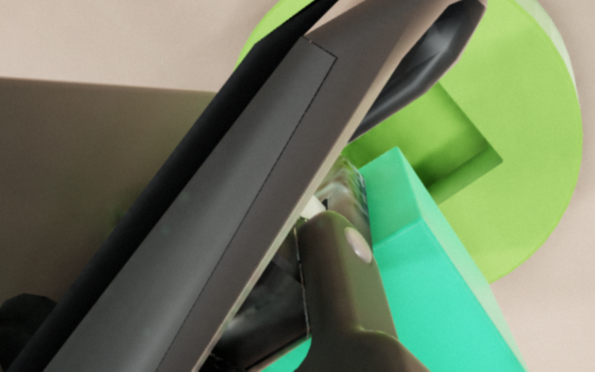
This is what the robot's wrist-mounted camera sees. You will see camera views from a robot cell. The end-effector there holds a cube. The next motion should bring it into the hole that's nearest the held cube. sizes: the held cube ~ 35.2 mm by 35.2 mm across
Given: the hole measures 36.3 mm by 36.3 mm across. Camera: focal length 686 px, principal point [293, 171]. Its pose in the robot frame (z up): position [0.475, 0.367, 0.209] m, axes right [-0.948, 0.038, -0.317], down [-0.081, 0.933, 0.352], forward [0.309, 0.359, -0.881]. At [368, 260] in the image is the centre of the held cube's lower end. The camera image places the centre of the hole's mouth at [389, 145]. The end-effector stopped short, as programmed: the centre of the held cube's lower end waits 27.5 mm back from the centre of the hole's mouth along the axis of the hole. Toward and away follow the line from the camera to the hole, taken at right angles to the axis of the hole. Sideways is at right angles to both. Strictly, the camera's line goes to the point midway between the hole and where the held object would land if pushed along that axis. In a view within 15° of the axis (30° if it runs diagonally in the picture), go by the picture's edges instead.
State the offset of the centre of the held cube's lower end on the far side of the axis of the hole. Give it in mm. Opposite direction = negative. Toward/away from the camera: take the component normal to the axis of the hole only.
13.2
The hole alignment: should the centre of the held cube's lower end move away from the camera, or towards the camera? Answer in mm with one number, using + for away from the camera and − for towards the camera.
-13.2
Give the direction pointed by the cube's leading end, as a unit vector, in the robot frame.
[0.28, 0.03, -0.96]
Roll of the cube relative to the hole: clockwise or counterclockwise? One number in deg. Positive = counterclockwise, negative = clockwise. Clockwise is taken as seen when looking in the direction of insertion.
-8
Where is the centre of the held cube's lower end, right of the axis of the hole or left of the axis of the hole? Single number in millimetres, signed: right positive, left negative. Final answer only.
7.6
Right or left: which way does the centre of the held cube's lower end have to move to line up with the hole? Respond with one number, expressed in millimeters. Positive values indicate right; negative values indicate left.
-7.6
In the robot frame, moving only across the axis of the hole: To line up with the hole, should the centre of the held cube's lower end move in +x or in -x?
+x
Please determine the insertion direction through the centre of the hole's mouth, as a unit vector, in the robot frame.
[0.00, 0.00, -1.00]
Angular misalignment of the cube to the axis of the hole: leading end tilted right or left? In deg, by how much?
14° left
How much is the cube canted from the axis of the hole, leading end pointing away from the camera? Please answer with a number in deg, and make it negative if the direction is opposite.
9
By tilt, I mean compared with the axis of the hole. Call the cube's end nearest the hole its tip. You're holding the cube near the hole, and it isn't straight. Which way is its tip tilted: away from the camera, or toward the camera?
away
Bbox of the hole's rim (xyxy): [283, 33, 504, 244]
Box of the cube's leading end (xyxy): [247, 144, 488, 362]
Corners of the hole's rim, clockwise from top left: [283, 130], [398, 33], [504, 161], [380, 244]
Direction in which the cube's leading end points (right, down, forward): [0.04, -0.33, 0.94]
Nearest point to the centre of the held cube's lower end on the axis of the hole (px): [361, 190]
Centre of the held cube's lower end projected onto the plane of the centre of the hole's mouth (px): [393, 206]
